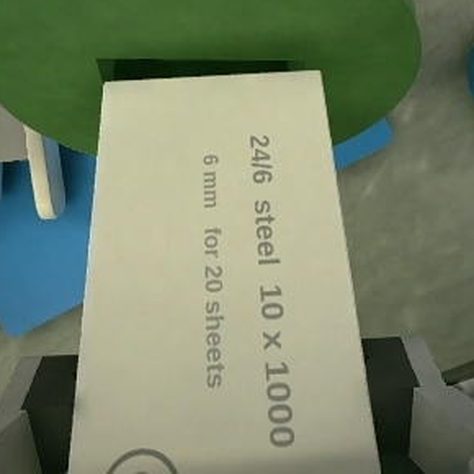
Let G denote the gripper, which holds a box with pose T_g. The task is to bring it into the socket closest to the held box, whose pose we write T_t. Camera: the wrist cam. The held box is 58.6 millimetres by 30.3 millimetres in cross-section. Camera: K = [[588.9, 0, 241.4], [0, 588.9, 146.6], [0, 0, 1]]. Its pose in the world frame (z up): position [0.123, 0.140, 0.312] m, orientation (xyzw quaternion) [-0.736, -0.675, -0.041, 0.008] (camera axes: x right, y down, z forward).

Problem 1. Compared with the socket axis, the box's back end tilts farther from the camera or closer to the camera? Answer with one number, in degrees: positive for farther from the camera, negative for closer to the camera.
-5.8
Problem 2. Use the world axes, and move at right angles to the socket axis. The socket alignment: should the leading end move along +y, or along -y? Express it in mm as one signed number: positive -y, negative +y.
4.2
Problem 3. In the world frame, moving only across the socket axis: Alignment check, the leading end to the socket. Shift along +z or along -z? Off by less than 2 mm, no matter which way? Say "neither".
-z
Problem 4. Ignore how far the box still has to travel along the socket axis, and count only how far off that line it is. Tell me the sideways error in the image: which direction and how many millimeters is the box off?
Right, 4.1 mm
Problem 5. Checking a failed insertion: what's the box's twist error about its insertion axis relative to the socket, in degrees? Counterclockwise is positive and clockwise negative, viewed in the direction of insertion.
5.1°
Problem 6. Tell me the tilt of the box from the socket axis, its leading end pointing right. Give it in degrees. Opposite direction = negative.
-0.8
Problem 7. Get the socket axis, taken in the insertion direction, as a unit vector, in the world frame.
[-0.88, 0.08, -0.47]
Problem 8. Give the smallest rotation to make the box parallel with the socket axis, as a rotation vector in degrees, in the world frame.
[1, 6, -1]
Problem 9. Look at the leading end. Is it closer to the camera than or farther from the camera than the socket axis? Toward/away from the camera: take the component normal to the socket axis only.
Closer
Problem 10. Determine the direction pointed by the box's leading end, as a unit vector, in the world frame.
[-0.83, 0.06, -0.56]
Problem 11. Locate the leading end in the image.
(215, 107)
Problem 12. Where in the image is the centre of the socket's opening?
(202, 88)
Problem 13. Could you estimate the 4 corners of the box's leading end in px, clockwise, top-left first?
(103, 80), (320, 69), (312, 130), (125, 140)
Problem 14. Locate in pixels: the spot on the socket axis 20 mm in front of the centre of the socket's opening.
(202, 146)
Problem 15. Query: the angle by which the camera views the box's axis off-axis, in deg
54.8°
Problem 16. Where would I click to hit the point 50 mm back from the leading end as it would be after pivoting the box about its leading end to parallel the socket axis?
(217, 278)
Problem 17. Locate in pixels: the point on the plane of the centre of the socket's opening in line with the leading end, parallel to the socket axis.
(215, 76)
